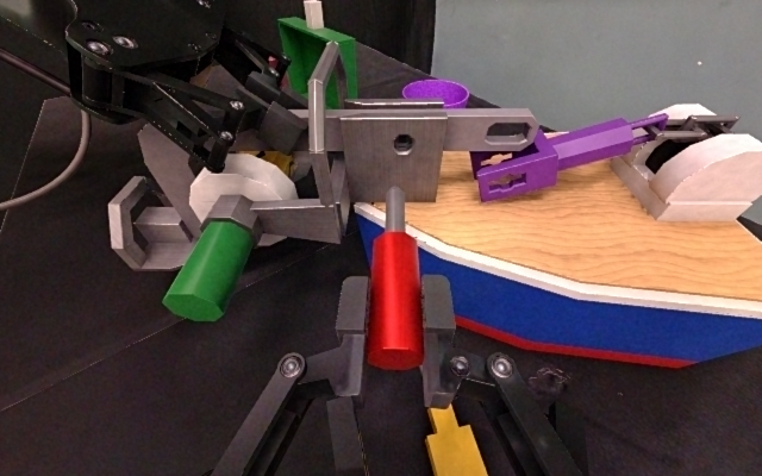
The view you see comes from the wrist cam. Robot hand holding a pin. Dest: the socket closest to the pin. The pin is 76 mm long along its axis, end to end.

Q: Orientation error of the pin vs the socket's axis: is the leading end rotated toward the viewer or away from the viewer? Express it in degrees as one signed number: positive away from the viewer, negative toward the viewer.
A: -1

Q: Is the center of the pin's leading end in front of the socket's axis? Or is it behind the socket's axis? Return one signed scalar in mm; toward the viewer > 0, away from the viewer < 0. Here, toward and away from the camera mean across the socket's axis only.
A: -7.2

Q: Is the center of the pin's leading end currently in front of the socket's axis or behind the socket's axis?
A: behind
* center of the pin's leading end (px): (395, 189)
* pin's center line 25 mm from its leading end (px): (395, 229)
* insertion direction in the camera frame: [0.03, -0.74, 0.68]
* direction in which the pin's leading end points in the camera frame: [0.03, -0.74, 0.67]
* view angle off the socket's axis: 30 deg
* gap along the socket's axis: 26.1 mm
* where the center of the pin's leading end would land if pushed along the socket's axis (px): (395, 157)
